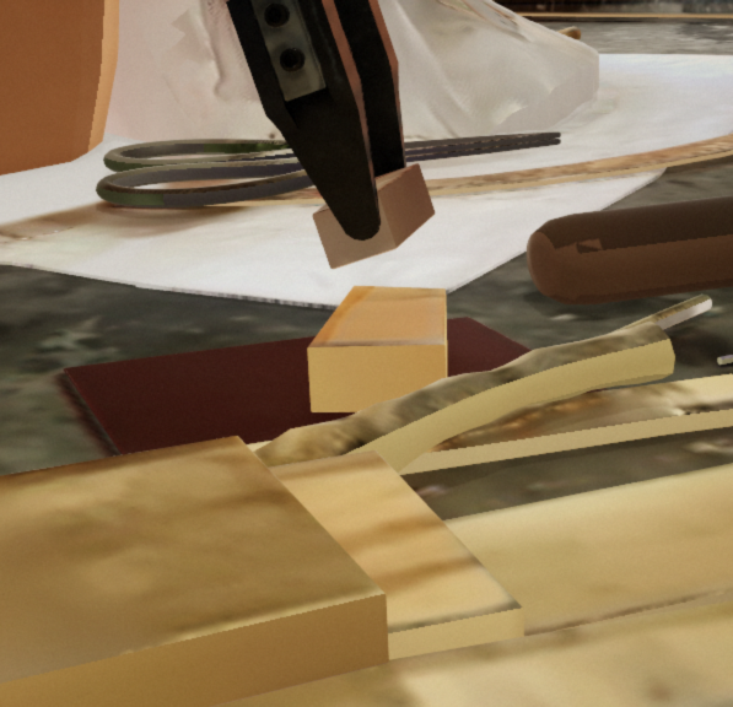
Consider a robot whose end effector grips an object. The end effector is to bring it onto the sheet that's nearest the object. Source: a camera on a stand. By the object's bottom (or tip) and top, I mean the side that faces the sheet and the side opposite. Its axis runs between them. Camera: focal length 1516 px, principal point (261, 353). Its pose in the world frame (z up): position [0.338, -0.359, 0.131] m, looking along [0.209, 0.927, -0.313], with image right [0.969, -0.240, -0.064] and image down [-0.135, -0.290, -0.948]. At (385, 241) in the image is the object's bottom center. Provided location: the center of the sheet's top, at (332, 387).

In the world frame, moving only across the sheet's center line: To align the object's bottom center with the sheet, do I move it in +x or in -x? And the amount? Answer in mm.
13 mm -x
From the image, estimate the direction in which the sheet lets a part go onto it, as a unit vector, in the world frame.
[0.00, 0.00, -1.00]
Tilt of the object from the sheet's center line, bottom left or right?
Right
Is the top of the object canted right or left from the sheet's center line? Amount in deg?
16° left
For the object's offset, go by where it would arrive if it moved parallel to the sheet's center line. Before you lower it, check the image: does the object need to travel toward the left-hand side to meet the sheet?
Yes
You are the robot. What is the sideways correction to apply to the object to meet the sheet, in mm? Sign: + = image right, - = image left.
-15 mm
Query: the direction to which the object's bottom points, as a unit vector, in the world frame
[0.23, -0.20, -0.95]
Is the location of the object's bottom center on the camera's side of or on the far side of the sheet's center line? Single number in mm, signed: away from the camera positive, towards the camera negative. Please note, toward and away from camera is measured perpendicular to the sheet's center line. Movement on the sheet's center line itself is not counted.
-3
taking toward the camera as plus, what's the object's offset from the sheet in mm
+3 mm
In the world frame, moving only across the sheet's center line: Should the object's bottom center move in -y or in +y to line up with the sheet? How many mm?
7 mm +y
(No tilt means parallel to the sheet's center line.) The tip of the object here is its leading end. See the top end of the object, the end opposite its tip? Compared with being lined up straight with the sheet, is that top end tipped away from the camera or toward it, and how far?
Away from the camera, 7 degrees.
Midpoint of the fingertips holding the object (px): (383, 223)
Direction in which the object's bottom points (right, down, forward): [0.33, 0.93, 0.16]
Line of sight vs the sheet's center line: 70°
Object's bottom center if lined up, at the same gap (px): (324, 241)
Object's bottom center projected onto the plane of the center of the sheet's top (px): (391, 387)
